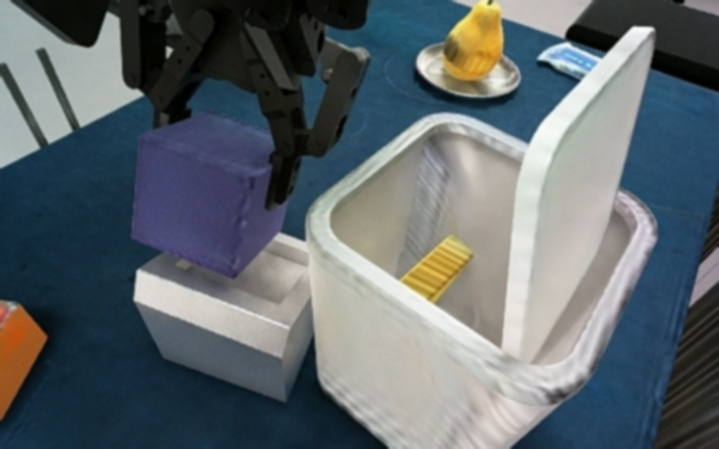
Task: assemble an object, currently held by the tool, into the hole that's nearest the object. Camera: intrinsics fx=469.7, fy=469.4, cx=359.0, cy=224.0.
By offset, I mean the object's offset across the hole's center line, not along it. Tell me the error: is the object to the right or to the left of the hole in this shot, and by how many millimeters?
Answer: To the left, 28.3 millimeters
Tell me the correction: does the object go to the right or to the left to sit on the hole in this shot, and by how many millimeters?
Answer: To the right, 28.3 millimeters
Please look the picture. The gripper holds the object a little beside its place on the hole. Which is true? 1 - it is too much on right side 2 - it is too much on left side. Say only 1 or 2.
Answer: 2
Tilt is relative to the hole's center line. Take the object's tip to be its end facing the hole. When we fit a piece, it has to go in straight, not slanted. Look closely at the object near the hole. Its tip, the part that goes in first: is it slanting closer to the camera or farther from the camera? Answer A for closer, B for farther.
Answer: B
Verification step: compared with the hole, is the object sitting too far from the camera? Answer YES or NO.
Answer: YES
